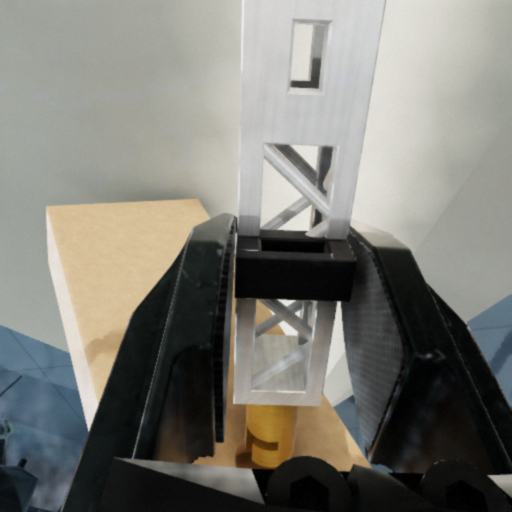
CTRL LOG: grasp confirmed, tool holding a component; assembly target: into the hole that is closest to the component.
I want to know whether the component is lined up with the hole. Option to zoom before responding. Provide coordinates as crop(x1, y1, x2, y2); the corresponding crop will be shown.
crop(160, 262, 410, 512)
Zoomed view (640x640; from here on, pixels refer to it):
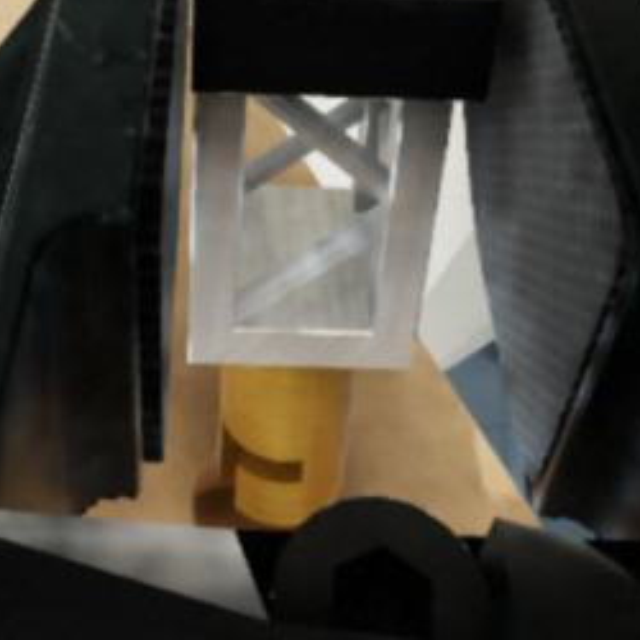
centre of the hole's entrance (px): (266, 509)
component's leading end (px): (279, 473)
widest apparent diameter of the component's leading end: 125 px
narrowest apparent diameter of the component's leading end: 108 px
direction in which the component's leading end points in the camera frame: [-0.04, 0.88, 0.48]
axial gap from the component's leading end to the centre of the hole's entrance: 0.0050 m
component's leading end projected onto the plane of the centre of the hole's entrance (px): (267, 492)
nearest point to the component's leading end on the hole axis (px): (278, 490)

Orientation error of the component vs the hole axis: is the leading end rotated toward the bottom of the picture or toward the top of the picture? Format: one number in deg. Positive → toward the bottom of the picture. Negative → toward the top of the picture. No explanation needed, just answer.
+11

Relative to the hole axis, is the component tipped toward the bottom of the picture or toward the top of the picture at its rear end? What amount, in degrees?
up, 11°

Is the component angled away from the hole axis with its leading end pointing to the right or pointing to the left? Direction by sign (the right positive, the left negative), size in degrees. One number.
+13

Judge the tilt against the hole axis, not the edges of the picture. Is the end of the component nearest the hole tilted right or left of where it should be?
right

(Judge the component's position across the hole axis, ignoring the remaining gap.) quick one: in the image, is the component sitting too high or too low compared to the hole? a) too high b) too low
a

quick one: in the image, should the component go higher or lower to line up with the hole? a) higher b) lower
b

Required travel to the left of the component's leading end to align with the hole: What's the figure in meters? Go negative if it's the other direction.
+0.0002
